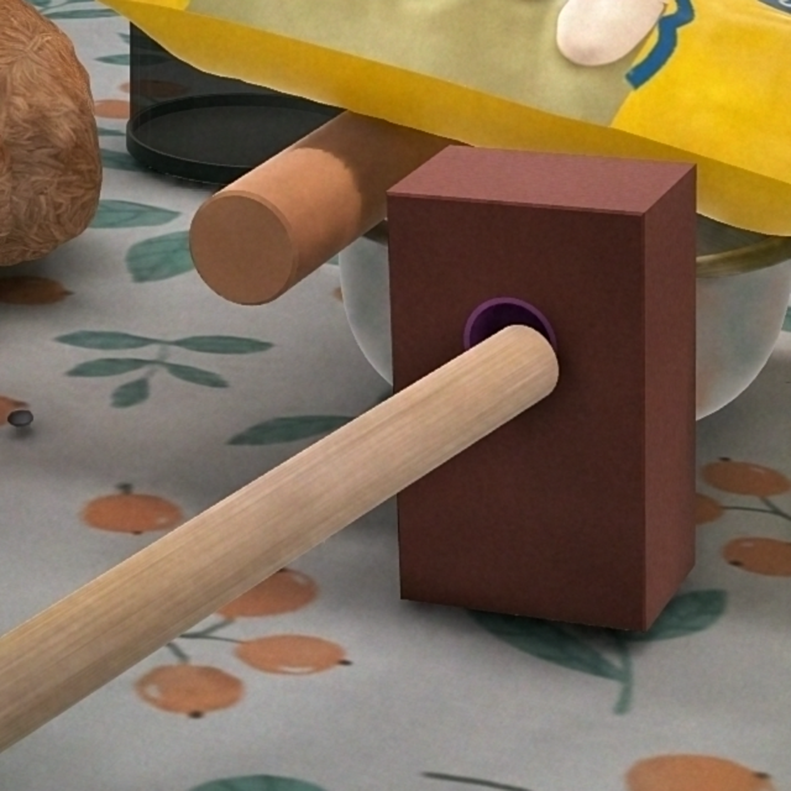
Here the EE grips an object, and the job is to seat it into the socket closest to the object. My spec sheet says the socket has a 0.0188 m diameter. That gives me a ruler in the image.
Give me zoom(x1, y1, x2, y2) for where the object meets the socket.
zoom(350, 220, 640, 510)
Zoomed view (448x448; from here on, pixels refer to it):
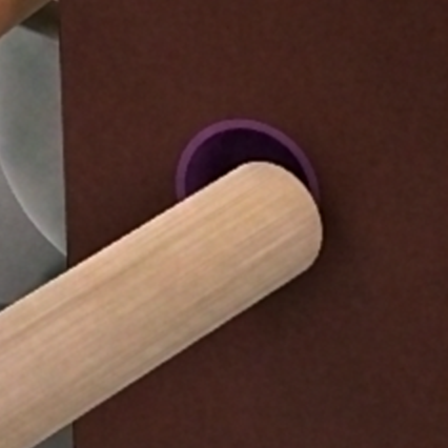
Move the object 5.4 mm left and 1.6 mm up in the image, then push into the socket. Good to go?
Not yet. Swing the object's tail end 14 degrees right and 4 degrees up in the image, pivoting on its leading end. Then make that move, and push it straight in.
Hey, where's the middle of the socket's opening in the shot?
[247, 192]
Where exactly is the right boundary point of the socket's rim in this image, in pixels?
[311, 200]
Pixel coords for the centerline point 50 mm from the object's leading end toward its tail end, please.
[62, 350]
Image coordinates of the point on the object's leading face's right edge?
[325, 231]
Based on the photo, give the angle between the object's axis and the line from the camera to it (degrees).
41 degrees
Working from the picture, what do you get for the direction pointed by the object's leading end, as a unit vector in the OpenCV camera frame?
[0.58, -0.36, 0.73]
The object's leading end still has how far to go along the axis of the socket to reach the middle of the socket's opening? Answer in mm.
4.1 mm
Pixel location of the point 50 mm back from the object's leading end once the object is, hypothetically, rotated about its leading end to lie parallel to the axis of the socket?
[145, 342]
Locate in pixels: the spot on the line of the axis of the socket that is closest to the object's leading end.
[237, 201]
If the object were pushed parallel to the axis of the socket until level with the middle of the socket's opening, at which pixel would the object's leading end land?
[283, 207]
